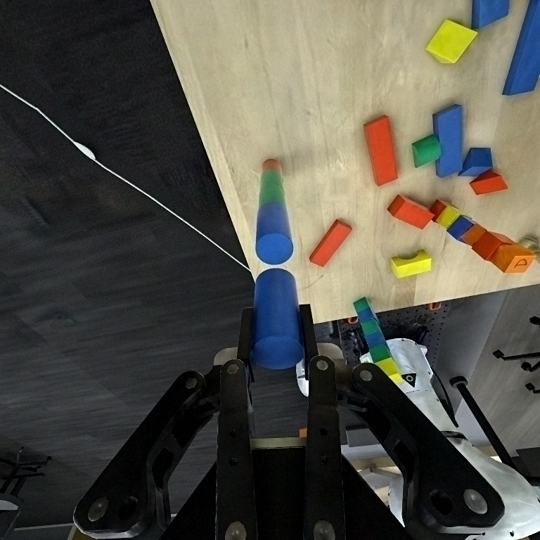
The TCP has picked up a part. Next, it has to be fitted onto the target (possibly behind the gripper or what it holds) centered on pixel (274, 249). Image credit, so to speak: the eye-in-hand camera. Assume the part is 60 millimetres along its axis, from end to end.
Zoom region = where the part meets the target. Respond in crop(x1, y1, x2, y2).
crop(180, 190, 380, 390)
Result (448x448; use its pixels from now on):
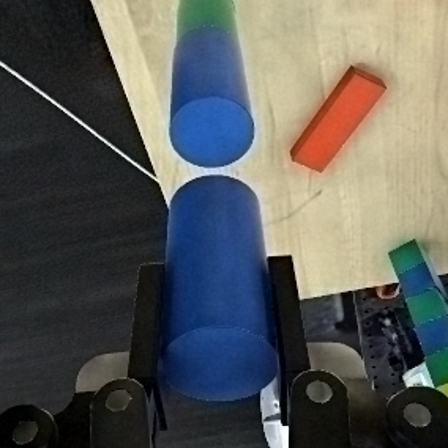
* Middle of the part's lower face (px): [214, 210]
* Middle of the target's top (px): [212, 134]
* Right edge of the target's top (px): [255, 131]
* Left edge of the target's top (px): [168, 137]
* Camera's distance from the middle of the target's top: 20.3 cm
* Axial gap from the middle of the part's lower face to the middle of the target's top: 25 mm
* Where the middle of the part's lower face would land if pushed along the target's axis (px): [211, 165]
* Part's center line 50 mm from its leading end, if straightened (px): [222, 337]
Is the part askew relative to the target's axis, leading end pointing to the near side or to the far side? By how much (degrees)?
Far side, 1°
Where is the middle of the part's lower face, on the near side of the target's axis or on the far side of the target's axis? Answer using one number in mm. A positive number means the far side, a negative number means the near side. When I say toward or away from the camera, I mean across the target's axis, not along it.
13
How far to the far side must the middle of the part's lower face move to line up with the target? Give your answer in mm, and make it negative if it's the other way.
-13
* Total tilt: 1°
